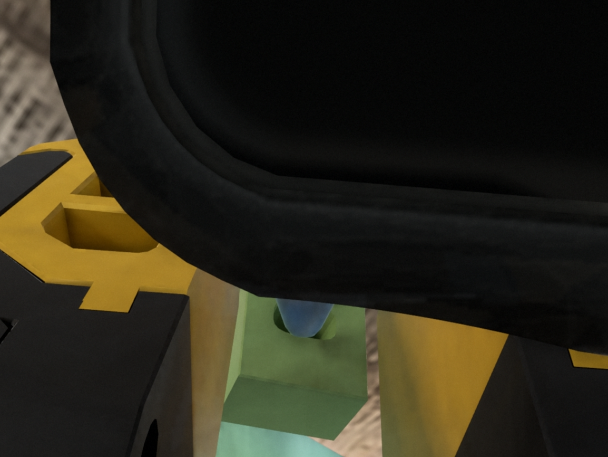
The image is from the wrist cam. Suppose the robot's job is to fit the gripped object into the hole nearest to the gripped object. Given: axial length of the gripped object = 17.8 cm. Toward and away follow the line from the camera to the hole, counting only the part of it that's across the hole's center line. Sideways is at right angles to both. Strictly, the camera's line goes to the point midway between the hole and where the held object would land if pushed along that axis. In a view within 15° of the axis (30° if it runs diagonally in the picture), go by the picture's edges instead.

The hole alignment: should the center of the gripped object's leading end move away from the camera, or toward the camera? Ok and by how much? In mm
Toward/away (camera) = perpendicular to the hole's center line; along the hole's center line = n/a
6 mm away
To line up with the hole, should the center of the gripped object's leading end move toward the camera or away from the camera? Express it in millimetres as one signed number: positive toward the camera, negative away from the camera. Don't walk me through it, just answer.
-6
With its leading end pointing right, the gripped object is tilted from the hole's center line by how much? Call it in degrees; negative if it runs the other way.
15
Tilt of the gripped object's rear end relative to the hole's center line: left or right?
Left
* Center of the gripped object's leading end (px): (302, 332)
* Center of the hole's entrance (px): (305, 319)
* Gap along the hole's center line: 4 mm
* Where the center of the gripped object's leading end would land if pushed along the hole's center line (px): (295, 343)
